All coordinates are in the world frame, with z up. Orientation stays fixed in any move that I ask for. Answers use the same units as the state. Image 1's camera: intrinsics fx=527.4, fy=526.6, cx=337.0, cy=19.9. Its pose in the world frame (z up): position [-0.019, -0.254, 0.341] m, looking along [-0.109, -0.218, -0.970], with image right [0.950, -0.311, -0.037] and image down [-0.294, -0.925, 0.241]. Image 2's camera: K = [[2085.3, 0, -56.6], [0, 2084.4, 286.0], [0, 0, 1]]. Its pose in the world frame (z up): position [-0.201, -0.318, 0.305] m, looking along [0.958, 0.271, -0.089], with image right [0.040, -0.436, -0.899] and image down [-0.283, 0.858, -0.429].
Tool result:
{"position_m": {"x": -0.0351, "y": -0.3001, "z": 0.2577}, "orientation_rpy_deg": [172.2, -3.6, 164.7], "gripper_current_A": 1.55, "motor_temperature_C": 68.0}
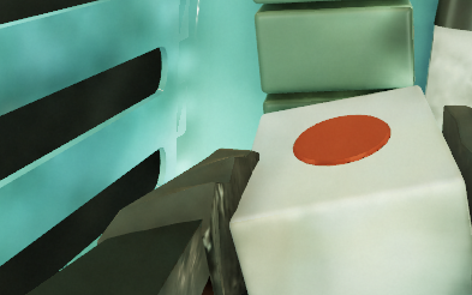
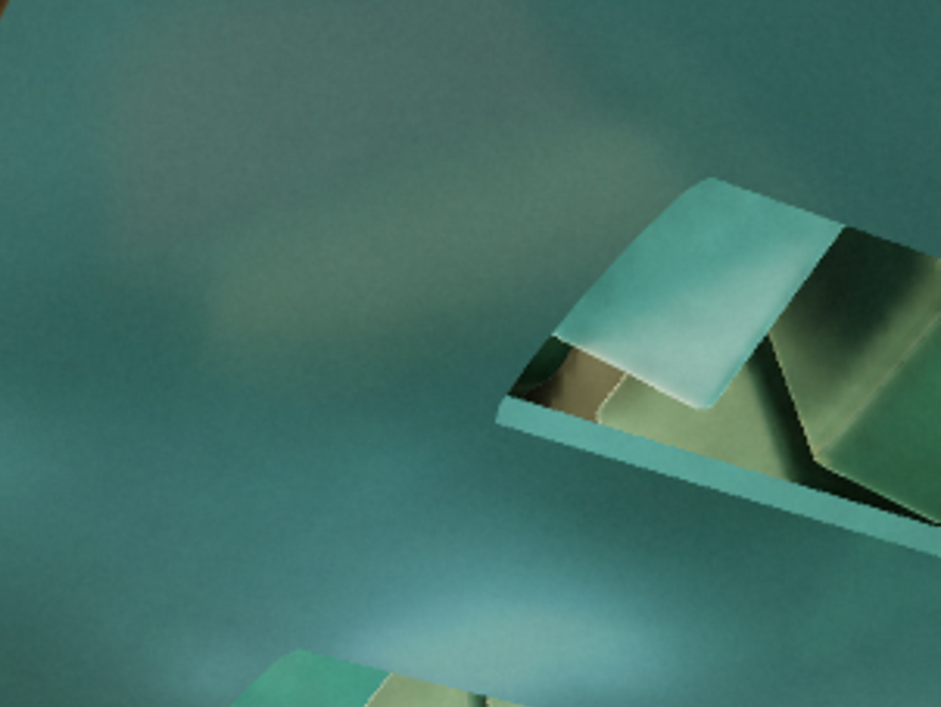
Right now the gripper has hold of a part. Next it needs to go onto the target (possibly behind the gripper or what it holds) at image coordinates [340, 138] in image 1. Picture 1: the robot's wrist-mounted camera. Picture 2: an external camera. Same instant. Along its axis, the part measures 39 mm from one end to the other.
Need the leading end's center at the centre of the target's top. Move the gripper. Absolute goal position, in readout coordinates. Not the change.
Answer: {"x": -0.0379, "y": -0.3023, "z": 0.2510}
